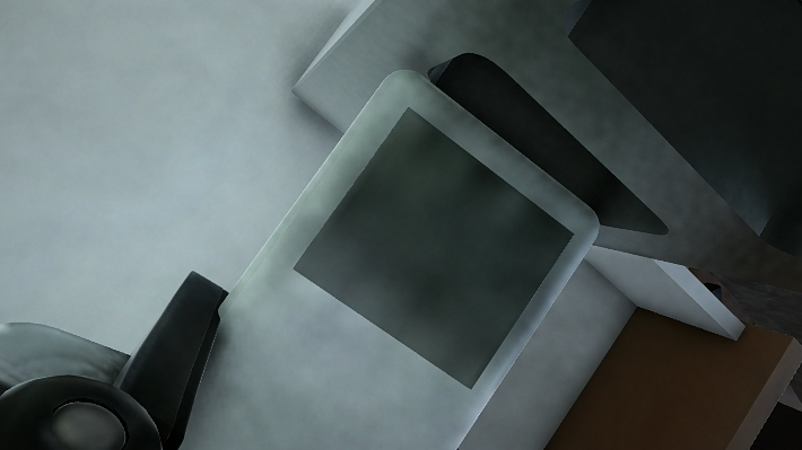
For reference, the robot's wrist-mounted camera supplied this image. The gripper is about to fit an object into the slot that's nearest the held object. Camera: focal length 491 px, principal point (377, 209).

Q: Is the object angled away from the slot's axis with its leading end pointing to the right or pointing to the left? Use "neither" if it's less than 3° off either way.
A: neither
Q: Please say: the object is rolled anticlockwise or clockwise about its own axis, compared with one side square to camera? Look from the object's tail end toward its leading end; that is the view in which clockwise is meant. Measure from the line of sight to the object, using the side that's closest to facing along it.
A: Clockwise
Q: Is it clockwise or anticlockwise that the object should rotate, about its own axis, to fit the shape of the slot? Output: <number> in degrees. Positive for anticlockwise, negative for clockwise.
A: -9
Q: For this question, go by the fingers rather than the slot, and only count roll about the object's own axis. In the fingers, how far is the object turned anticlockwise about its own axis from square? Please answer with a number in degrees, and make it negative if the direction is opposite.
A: 7
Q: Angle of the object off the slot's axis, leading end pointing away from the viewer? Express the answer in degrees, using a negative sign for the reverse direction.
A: -1
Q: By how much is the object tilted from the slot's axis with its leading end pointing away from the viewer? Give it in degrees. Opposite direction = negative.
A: -1
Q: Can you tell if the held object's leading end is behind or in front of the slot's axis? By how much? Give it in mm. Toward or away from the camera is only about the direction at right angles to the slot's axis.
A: 5.0 mm behind
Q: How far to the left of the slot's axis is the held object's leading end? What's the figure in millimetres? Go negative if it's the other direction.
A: 7.5
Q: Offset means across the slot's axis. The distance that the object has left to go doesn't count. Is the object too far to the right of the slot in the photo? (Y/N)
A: N
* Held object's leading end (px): (492, 146)
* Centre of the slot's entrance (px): (545, 152)
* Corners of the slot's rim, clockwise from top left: (419, 73), (478, 46), (681, 238), (589, 223)
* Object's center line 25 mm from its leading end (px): (406, 270)
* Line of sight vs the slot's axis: 69°
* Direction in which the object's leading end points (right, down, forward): [0.58, -0.81, 0.08]
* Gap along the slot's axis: 1.8 mm
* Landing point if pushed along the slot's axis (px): (498, 137)
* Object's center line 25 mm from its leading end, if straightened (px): (407, 270)
